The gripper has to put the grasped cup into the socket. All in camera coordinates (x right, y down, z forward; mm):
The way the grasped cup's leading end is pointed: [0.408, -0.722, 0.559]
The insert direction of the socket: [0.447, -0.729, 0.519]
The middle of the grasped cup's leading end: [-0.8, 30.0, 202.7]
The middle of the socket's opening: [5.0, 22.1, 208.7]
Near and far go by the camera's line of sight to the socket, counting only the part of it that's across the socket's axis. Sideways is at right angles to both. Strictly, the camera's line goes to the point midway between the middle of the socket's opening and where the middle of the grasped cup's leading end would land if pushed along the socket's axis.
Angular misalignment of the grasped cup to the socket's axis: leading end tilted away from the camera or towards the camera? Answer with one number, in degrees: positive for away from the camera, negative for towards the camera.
3
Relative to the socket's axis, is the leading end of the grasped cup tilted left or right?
Left
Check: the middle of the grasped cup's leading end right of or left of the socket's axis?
Left
